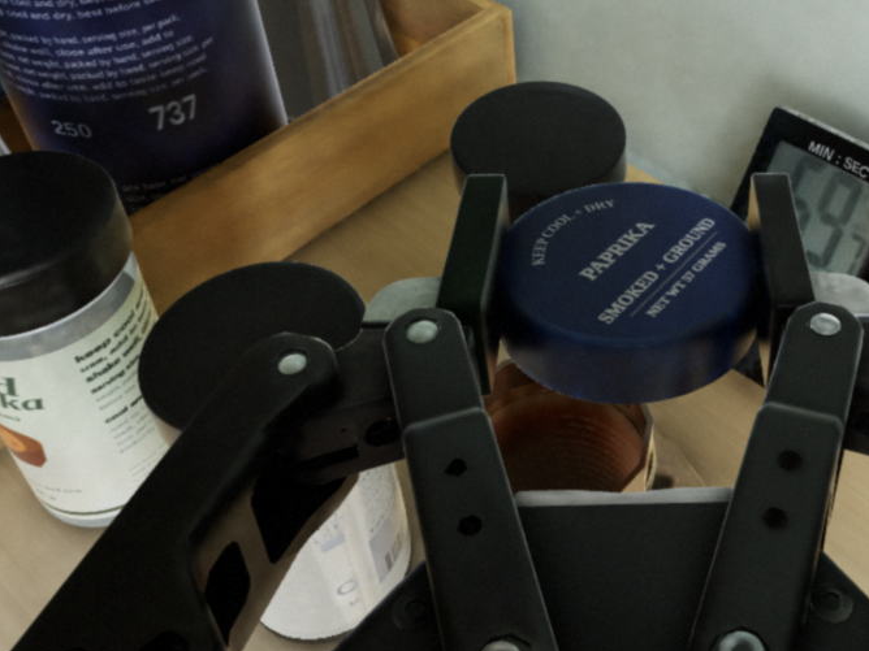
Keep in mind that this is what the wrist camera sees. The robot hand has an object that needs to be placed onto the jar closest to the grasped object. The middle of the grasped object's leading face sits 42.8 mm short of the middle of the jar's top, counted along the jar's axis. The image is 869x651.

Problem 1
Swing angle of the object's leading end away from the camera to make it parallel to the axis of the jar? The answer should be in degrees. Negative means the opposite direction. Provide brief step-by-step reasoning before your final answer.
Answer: If it were straight, the object would be seen about 40° from end-on
It's seen about 49° from end-on
Its rear end leans 49 - 40 = 9° away from the camera, so its leading end points toward the camera
Answer: 9
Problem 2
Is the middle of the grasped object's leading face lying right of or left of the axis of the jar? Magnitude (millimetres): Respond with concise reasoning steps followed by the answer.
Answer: Leading end at x=628, y=309, jar at x=553, y=428
Gap along the axis ≈ 42.8 mm
Pushed straight on, it lands at x=624, y=435
Its miss has a component of 71.3 px right
Scale that way ≈ 4.59 px/mm
Offset = 71.3 / 4.59 = 15.5 mm
Answer: Right, 15.5 mm
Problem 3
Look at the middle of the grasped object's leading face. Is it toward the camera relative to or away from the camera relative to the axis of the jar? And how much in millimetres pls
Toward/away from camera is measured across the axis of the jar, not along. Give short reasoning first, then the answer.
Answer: Leading end at x=628, y=309, jar at x=553, y=428
Gap along the axis ≈ 42.8 mm
Pushed straight on, it lands at x=624, y=435
Its miss has a component of 10.2 px toward the camera
Scale that way ≈ 3.98 px/mm
Offset = 10.2 / 3.98 = 2.6 mm
Answer: Toward, 2.6 mm
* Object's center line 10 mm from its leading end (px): x=628, y=268
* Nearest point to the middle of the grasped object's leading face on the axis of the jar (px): x=547, y=301
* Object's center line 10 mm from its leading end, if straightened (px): x=629, y=274
